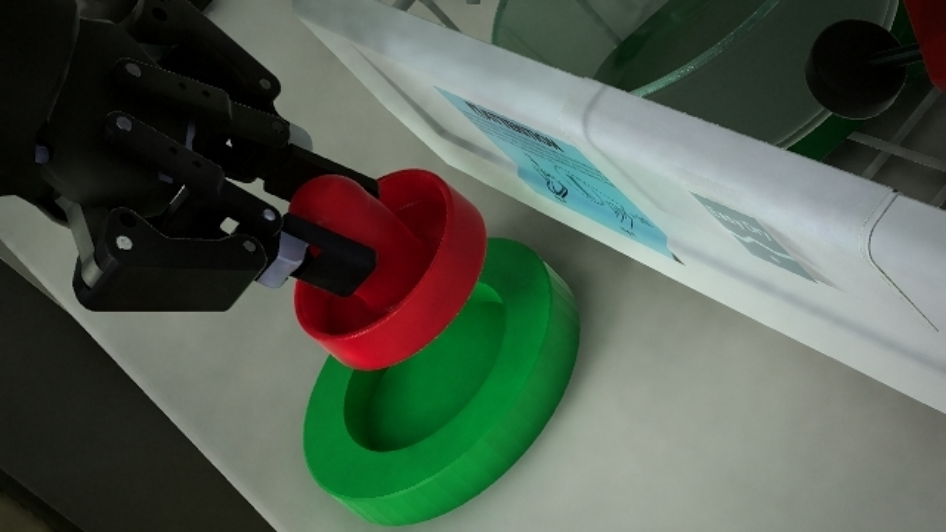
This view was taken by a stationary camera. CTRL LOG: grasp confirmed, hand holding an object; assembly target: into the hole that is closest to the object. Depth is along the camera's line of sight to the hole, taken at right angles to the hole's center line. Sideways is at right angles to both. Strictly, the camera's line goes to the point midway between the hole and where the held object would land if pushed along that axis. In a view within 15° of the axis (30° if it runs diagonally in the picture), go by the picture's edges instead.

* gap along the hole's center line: 35 mm
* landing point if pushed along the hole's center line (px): (465,337)
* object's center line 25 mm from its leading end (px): (362,245)
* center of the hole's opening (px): (422,364)
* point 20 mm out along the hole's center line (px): (389,334)
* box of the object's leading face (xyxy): [327, 197, 489, 372]

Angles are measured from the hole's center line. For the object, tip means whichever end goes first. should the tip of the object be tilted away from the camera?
no

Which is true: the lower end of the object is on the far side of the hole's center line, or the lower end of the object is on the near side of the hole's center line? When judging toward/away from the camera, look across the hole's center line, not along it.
near side
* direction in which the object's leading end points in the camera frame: [0.60, 0.53, 0.60]

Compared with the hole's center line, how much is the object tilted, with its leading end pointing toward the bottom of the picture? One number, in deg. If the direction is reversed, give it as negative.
-2
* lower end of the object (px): (406,283)
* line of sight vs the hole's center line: 56°
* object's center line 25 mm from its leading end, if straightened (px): (363,242)
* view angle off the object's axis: 55°
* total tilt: 4°
